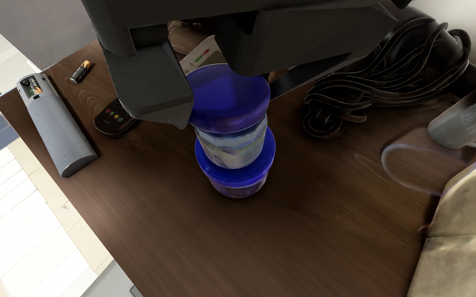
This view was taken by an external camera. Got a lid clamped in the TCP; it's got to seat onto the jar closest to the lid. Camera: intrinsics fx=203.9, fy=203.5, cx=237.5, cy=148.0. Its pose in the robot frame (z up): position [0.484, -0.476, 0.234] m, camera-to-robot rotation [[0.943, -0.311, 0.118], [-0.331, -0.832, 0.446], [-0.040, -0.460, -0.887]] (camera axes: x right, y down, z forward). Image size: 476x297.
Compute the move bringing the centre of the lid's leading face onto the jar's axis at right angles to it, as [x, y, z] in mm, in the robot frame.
[3.2, 0.5, 0.0]

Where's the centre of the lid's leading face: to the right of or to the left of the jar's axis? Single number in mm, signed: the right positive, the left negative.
-3.0

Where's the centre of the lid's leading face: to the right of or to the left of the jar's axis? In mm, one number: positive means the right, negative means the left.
-3.0

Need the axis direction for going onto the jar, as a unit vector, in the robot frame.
[0.00, 0.00, -1.00]

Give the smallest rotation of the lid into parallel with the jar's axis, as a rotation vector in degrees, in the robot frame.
[8, -8, 0]

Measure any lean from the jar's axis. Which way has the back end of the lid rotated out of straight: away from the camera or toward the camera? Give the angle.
Away from the camera, 10°

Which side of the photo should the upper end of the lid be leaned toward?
The left.

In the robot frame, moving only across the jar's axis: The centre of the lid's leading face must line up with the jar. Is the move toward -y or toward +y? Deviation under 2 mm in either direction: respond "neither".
neither
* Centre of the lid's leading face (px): [223, 103]
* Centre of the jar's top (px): [228, 107]
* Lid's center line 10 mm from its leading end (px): [223, 91]
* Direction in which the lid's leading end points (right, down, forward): [-0.05, 0.61, 0.79]
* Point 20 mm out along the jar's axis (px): [226, 87]
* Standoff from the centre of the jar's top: 6.4 mm
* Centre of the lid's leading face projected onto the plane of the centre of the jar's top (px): [224, 109]
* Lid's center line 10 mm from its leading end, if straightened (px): [222, 93]
